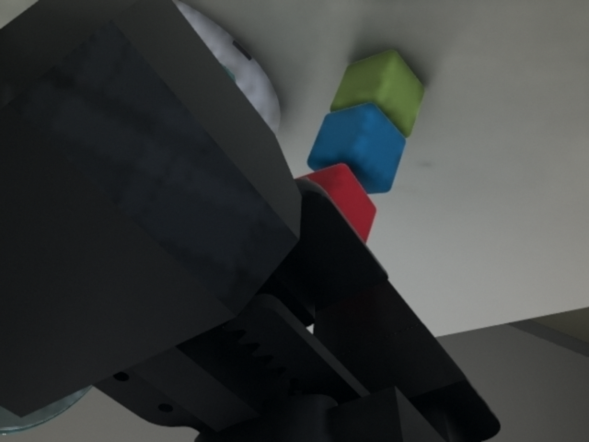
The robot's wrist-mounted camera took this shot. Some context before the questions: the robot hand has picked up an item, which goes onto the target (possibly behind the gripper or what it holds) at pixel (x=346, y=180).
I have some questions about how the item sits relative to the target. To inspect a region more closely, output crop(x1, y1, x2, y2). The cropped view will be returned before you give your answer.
crop(260, 100, 430, 270)
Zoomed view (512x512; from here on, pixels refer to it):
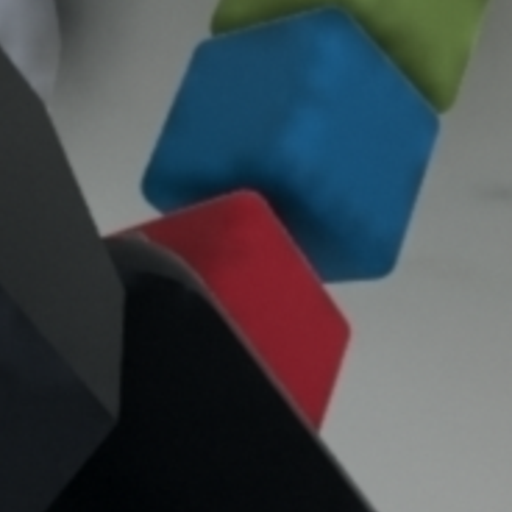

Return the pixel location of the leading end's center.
[222, 279]

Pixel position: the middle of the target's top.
[260, 240]

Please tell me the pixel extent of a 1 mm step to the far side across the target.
3.5

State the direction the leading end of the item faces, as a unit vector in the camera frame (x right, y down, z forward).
[0.34, -0.71, 0.62]

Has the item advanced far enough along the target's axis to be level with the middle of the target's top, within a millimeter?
no

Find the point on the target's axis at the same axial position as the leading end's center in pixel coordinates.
[236, 303]

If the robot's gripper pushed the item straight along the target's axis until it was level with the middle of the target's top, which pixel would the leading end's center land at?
[246, 215]

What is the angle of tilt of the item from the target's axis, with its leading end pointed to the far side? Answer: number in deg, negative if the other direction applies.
19

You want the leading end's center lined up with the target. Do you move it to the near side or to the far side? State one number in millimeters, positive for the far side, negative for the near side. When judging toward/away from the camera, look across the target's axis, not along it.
5.2

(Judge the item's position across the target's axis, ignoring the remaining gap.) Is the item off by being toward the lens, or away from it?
Toward the lens, 5.2 mm.

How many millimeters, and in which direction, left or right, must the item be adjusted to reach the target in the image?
2.7 mm, right

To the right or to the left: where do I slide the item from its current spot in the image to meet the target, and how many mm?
To the right, 2.7 mm
